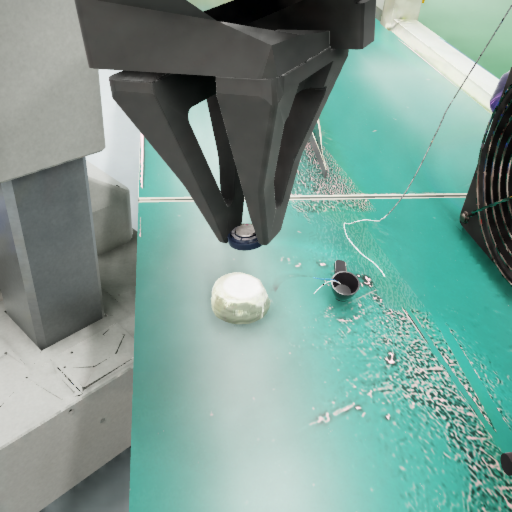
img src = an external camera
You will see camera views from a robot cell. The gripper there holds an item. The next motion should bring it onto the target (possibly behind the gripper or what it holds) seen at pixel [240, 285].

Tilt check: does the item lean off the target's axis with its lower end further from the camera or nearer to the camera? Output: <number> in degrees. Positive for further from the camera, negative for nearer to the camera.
-2
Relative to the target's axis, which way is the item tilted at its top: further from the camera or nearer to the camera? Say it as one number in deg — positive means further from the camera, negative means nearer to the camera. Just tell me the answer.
2
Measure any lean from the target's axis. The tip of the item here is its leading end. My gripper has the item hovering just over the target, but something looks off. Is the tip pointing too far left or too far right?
Too far right.
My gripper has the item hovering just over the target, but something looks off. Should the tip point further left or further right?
Further left.
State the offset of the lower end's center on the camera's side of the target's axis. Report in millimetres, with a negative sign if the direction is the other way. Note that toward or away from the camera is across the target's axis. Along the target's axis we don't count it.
5.4
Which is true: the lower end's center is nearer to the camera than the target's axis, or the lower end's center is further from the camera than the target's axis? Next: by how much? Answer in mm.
5.4 mm nearer
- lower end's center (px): (247, 239)
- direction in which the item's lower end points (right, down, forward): [0.08, 0.82, 0.56]
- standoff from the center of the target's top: 29.4 mm
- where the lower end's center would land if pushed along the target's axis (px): (243, 293)
